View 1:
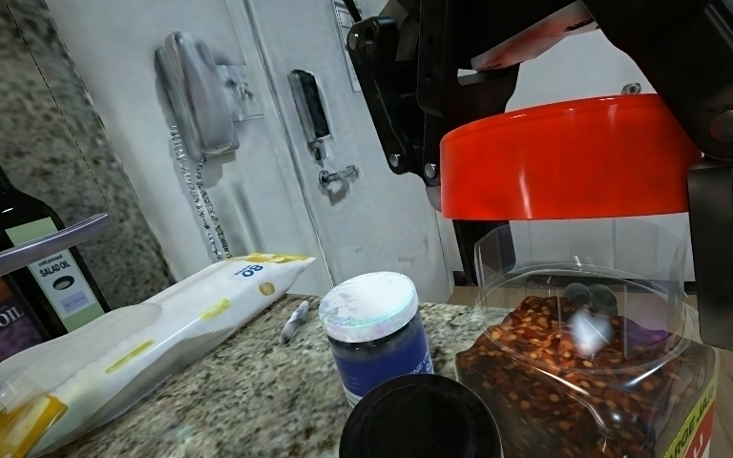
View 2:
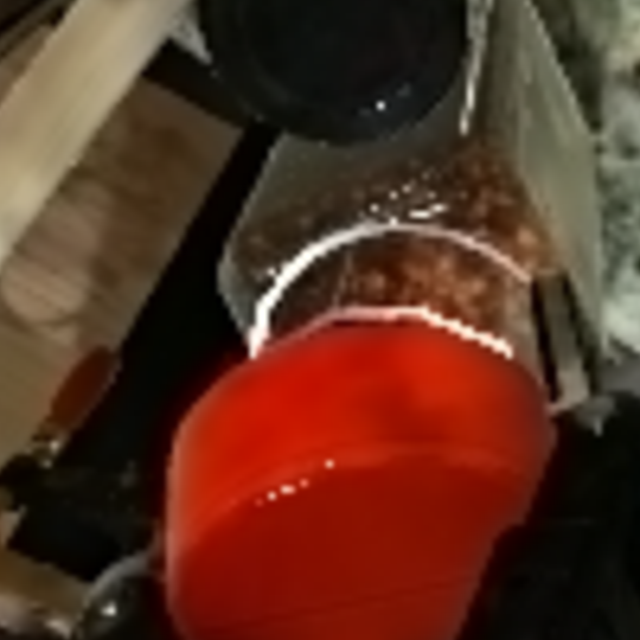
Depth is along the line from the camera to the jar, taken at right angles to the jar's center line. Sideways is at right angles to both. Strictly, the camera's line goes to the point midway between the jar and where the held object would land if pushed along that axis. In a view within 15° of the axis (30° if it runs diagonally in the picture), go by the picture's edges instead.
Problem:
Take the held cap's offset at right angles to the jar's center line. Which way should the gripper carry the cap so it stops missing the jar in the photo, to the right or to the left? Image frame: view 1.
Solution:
It should carry it to the right.

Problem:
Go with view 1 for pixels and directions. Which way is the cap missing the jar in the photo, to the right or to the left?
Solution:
It's missing it to the left.

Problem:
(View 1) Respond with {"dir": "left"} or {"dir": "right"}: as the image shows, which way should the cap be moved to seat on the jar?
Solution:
{"dir": "right"}

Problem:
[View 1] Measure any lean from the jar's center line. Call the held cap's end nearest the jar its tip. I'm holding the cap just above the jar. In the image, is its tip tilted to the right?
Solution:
No

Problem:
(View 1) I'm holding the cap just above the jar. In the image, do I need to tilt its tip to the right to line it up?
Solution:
Yes

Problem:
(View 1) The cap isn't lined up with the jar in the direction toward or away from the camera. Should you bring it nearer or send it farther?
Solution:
Farther

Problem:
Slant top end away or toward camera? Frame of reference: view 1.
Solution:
toward

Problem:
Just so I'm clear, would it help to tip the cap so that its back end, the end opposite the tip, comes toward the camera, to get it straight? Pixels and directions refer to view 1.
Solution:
Yes

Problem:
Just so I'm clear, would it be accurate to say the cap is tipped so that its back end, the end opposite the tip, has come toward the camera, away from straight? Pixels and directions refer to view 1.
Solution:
No
